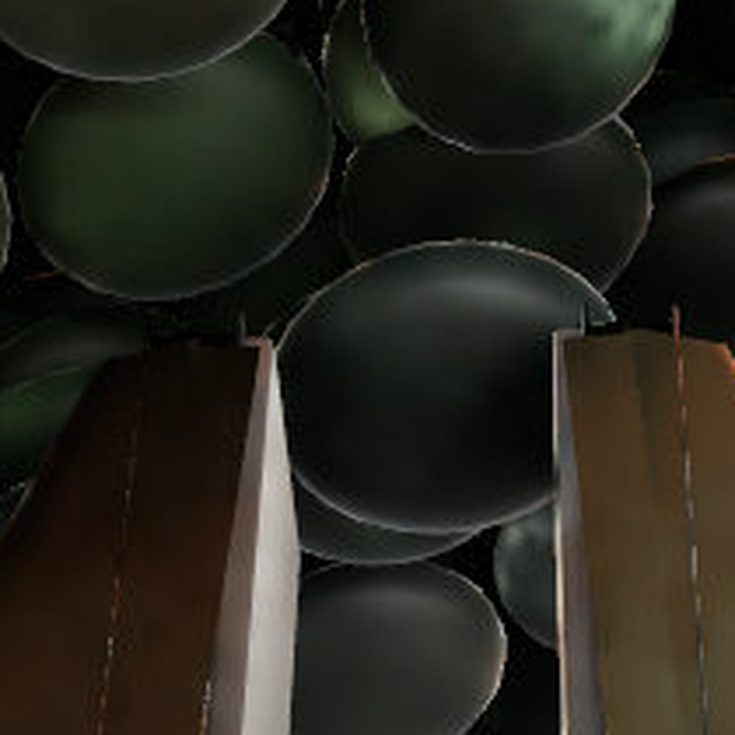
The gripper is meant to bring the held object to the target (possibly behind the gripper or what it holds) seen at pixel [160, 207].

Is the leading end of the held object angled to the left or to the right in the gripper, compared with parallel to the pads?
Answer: Left

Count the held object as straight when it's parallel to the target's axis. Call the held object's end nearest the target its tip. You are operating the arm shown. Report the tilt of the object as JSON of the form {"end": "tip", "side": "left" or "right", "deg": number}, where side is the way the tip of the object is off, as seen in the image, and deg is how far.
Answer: {"end": "tip", "side": "right", "deg": 6}

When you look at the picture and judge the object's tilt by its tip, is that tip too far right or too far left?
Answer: The tip is too far right.

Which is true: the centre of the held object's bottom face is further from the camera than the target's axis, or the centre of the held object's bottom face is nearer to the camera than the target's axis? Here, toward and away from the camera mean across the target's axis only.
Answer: Further

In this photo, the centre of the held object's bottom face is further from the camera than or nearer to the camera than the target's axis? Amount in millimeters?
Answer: Further, 2.5 mm

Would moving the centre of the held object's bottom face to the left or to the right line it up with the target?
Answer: Left

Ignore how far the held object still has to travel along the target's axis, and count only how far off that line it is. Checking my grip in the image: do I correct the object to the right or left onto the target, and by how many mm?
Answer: Left, 13.8 mm
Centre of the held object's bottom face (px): (446, 370)
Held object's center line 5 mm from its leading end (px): (456, 427)
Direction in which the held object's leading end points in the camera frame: [-0.15, -0.62, 0.77]
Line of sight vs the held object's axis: 42 deg

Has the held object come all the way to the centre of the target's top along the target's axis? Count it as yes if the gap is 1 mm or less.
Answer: No
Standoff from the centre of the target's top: 19.6 mm
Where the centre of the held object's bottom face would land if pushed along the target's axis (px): (379, 178)
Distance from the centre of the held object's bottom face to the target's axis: 14.1 mm
